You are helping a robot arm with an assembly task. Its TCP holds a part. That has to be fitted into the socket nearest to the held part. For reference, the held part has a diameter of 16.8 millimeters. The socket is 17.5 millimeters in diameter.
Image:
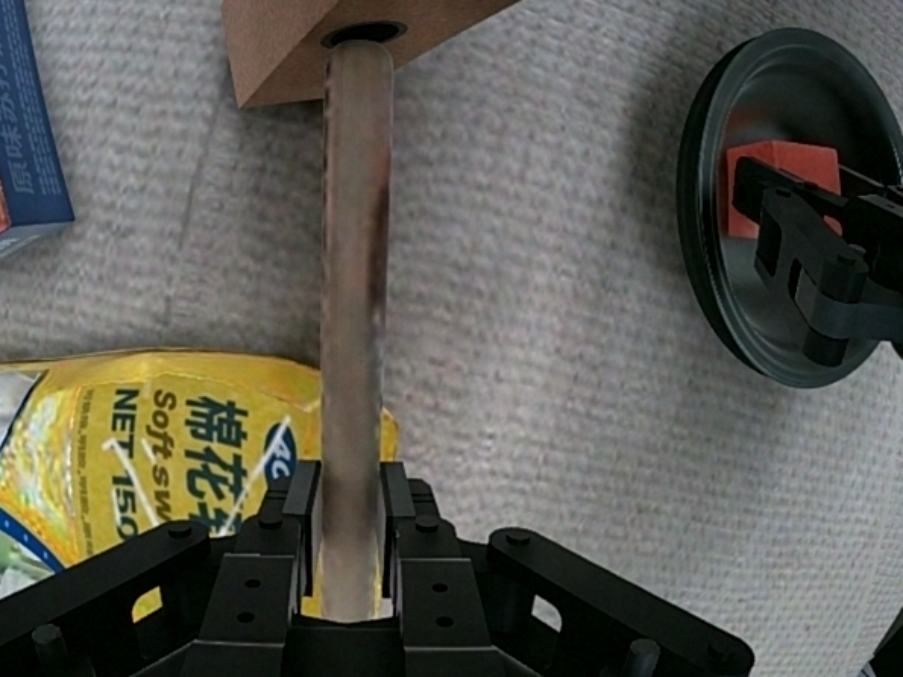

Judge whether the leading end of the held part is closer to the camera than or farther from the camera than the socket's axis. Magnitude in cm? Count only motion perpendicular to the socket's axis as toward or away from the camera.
Farther, 0.08 cm
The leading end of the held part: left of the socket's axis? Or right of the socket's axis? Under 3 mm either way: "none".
none
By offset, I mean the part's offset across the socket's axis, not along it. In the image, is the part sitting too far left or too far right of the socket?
Left
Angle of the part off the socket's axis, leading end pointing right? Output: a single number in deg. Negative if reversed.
12
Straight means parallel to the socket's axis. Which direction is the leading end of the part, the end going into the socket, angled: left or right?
right
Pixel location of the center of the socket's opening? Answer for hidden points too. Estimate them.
x=364, y=35
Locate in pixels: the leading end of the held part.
x=359, y=46
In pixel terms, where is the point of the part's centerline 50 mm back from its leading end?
x=355, y=241
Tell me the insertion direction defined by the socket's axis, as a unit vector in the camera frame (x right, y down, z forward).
[-0.18, -0.94, -0.28]
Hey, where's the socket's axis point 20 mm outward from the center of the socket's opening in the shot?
x=379, y=110
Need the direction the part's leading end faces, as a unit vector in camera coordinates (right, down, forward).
[0.02, -0.96, -0.27]
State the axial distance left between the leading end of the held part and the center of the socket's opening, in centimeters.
0.24 cm
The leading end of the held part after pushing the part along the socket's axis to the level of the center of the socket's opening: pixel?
x=358, y=37
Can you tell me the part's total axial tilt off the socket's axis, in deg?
12°
